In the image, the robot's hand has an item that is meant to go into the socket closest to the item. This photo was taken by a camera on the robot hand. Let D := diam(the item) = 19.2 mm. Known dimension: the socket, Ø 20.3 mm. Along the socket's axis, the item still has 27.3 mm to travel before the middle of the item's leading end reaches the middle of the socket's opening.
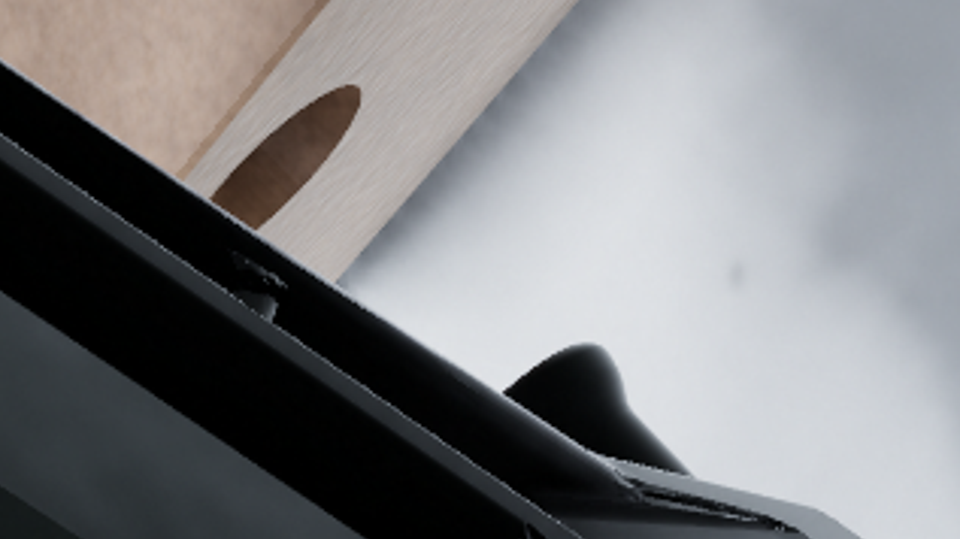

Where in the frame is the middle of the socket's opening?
(271, 177)
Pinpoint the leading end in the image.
(498, 416)
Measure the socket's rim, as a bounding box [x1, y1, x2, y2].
[178, 85, 361, 268]
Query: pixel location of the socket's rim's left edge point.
(182, 266)
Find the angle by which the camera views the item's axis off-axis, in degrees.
79
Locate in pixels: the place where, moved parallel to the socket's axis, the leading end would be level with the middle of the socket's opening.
(255, 168)
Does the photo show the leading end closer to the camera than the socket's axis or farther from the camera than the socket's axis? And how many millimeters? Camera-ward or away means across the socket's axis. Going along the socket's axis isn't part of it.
5.6 mm closer
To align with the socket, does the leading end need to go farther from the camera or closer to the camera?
farther
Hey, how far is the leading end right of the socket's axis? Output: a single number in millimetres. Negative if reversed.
-0.4
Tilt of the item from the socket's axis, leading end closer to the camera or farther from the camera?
farther
